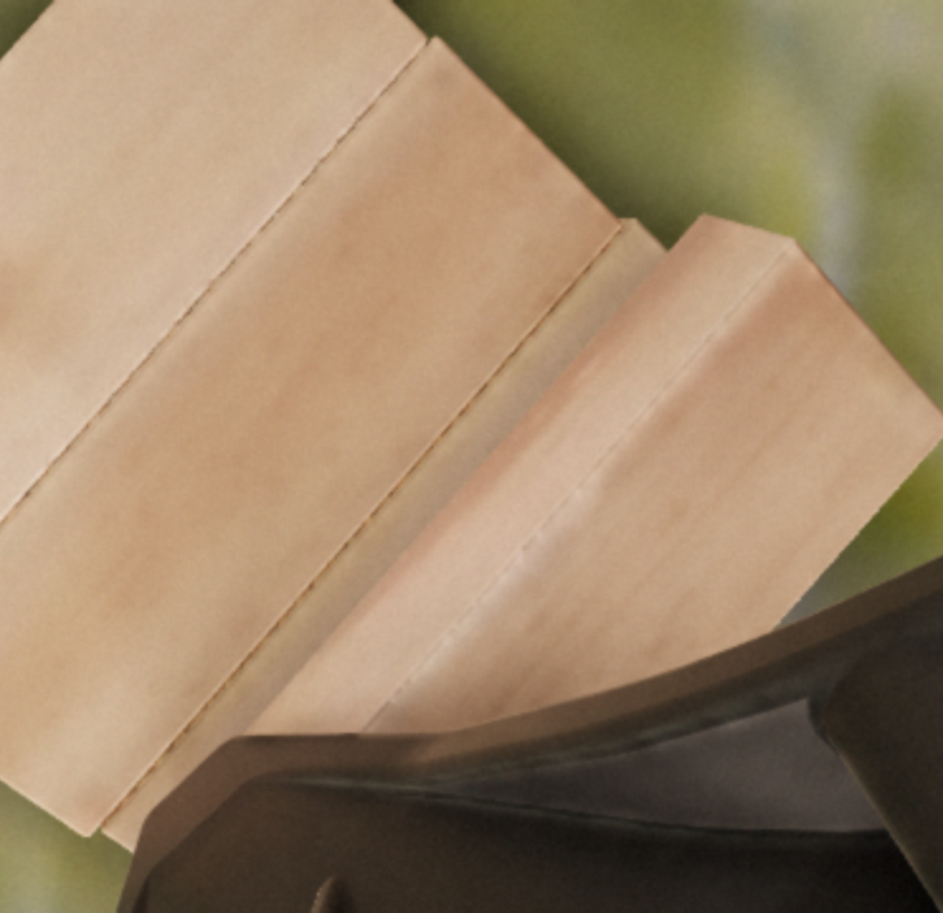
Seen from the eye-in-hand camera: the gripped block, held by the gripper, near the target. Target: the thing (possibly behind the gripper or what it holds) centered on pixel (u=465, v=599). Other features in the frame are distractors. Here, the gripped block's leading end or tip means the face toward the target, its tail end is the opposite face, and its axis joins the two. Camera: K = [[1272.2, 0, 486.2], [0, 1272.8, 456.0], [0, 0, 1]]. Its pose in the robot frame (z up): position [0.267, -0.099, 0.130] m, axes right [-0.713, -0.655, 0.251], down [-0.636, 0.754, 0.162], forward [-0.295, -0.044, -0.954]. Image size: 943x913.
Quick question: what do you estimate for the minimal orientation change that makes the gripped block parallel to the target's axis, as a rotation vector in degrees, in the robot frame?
[3, 9, 0]

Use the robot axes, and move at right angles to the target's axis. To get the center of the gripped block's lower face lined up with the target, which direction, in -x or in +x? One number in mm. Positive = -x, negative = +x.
-2.0

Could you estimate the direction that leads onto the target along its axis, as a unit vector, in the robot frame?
[0.00, 0.00, -1.00]

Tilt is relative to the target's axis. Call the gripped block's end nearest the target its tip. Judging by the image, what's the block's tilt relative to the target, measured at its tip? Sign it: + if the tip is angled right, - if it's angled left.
-5°

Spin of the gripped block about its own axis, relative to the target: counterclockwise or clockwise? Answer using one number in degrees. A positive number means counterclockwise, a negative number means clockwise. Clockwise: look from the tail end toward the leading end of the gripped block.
1

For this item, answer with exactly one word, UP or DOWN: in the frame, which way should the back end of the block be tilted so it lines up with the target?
UP

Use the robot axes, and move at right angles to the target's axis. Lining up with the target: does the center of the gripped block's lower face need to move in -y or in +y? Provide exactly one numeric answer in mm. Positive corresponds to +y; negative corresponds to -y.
2.3

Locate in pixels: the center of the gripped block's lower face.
(510, 608)

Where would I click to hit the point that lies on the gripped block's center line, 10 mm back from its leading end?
(551, 656)

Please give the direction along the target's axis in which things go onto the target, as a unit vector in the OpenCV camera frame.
[-0.25, -0.16, 0.95]

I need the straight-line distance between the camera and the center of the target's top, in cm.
12.1 cm

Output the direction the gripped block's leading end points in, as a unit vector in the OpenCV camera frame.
[-0.33, -0.30, 0.89]

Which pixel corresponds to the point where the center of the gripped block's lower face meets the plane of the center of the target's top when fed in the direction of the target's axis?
(495, 593)

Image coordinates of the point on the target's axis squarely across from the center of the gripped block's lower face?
(478, 614)
